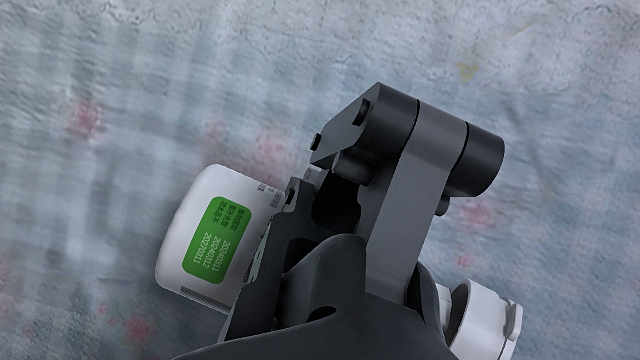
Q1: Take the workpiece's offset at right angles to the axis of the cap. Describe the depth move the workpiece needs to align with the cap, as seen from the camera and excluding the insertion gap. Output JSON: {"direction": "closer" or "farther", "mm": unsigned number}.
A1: {"direction": "closer", "mm": 6.5}
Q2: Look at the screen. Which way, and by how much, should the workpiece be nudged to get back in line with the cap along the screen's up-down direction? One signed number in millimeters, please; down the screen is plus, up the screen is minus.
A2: -2.9 mm
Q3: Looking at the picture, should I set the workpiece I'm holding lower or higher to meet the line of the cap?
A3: higher
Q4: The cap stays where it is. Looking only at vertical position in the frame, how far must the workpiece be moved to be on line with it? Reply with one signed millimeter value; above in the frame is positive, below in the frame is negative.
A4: +2.9 mm
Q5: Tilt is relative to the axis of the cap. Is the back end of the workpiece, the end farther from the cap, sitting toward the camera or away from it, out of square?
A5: Toward the camera
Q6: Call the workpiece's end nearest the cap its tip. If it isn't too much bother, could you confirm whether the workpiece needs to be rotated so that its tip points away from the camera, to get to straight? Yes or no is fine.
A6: No
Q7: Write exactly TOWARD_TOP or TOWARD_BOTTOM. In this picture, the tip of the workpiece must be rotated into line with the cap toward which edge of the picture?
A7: TOWARD_BOTTOM
